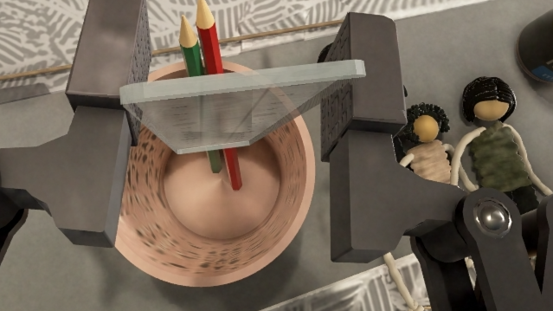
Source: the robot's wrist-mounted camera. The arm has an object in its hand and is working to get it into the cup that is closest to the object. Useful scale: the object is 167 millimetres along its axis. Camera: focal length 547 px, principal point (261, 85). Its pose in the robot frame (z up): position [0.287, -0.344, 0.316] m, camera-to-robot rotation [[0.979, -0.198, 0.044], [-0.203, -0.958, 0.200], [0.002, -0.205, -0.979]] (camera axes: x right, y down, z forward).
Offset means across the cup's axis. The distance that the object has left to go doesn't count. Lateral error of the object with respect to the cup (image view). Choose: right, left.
Right
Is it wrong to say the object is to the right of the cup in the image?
No
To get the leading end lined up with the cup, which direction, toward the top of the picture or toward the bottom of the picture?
down
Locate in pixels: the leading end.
(213, 147)
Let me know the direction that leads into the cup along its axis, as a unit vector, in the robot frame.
[0.00, 0.00, -1.00]
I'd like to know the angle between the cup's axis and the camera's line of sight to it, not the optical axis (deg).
7
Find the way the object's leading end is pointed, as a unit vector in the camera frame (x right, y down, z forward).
[-0.11, 0.16, 0.98]
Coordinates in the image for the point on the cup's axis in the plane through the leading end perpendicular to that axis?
(202, 167)
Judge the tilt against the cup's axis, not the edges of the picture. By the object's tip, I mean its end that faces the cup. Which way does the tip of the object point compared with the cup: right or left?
Left
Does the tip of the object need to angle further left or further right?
Further right
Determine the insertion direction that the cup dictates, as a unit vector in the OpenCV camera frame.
[0.00, 0.21, 0.98]
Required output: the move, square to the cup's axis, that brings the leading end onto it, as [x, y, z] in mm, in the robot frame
[-6.0, -7.2, 0.0]
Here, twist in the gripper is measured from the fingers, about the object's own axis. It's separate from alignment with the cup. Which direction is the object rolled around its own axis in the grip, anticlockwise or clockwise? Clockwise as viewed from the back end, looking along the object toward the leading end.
anticlockwise
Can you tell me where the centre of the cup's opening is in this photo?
(202, 168)
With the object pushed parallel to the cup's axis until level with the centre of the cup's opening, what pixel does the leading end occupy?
(213, 148)
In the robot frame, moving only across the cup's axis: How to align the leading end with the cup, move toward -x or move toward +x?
-x
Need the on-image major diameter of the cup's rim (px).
212
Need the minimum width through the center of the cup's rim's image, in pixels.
206
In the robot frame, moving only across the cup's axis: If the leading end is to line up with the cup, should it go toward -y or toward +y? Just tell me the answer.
-y
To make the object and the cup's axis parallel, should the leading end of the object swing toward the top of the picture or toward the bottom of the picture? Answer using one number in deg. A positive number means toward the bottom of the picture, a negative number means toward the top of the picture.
3
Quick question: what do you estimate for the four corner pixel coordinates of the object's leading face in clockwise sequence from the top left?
(178, 149), (247, 141), (248, 145), (179, 154)
